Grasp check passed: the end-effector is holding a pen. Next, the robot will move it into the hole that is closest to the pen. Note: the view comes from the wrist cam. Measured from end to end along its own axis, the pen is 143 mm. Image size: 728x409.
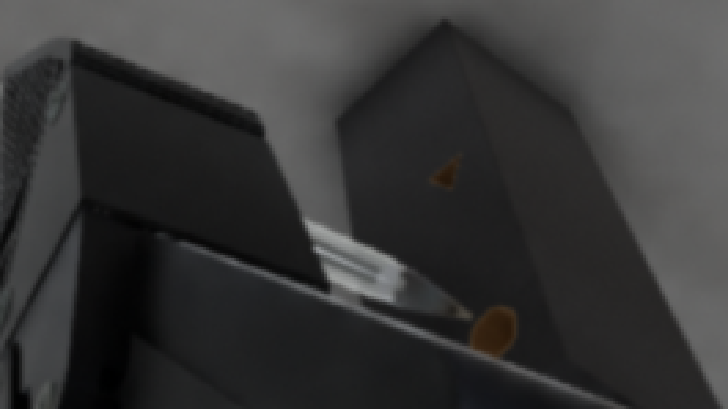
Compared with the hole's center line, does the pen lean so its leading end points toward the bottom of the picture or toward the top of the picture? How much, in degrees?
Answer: Up, 10 deg
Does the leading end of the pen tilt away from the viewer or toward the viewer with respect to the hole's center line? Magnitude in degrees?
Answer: Toward, 7 deg
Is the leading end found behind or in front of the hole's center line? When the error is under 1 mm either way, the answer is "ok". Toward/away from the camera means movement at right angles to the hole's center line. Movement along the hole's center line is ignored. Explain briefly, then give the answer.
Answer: Leading end at (470, 317), hole at (493, 333)
Gap along the axis ≈ 2.2 mm
Pushed straight in, it lands at (479, 323)
Its miss has a component of 16.8 px away from the viewer
Scale that way ≈ 4.0 px/mm
Offset = 16.8 / 4.0 = 4.2 mm
=> Behind
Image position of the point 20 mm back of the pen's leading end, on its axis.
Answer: (361, 269)
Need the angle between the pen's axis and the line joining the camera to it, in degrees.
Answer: 62 deg
